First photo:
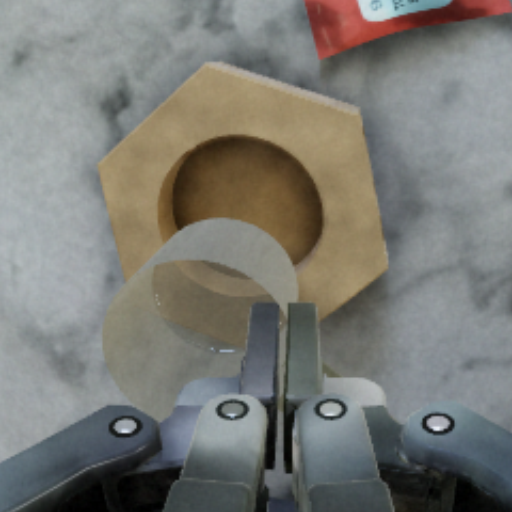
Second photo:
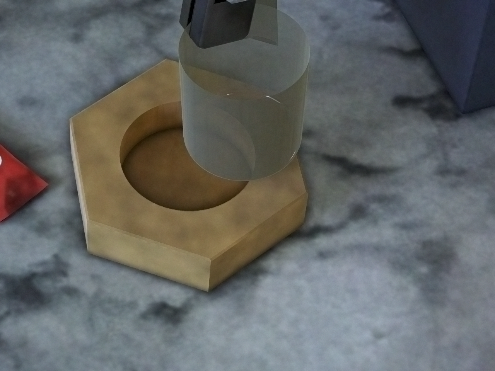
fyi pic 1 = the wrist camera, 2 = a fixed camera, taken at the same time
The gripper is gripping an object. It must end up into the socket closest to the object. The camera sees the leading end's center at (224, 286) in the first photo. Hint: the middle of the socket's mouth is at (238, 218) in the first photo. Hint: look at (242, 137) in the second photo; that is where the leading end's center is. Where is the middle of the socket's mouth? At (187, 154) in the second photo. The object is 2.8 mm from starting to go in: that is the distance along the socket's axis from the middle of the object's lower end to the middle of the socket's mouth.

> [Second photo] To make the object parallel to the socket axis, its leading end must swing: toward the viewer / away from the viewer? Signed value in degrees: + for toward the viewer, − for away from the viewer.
-2
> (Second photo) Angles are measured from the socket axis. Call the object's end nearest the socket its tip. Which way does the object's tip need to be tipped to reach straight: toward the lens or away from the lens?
Away from the lens, by 2°.
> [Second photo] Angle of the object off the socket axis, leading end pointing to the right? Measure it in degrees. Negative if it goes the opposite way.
+3
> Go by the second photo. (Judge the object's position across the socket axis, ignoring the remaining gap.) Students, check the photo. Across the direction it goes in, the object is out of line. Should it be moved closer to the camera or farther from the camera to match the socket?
Closer
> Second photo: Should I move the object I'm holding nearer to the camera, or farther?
I should move it nearer.
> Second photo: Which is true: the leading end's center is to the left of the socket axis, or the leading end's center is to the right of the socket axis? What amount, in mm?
Right, 19.6 mm
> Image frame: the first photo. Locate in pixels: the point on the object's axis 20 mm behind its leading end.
(214, 309)
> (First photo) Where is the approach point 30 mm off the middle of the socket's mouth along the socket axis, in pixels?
(216, 247)
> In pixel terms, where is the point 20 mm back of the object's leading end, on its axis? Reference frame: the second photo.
(243, 101)
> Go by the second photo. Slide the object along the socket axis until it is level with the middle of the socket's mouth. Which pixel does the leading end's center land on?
(242, 141)
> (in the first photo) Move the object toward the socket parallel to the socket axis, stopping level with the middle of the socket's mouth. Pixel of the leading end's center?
(226, 283)
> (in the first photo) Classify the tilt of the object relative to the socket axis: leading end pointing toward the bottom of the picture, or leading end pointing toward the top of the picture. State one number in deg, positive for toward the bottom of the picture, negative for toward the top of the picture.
+1
